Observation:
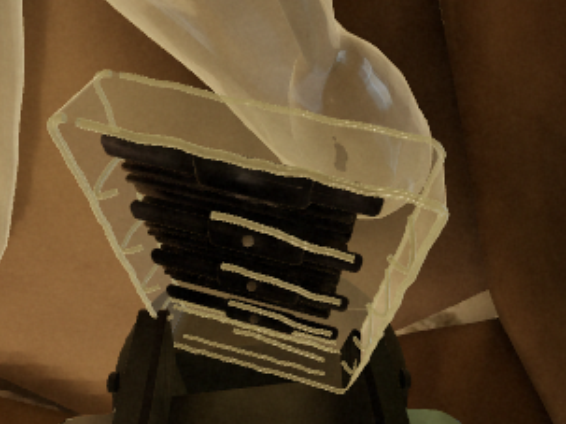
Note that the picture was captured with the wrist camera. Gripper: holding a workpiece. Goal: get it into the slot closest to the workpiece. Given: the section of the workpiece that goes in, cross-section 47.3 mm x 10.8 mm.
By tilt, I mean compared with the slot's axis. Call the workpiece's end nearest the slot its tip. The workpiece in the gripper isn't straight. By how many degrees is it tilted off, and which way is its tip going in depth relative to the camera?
9.6°, tip away from the camera
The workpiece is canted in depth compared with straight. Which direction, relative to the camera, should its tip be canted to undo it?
Toward the camera
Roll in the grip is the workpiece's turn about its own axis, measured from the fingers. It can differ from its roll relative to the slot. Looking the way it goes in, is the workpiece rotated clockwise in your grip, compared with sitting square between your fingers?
Yes
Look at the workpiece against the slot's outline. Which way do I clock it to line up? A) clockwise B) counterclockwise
B
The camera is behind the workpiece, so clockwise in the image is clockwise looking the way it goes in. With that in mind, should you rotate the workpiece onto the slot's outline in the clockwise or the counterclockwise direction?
Rotate it in the counterclockwise direction.
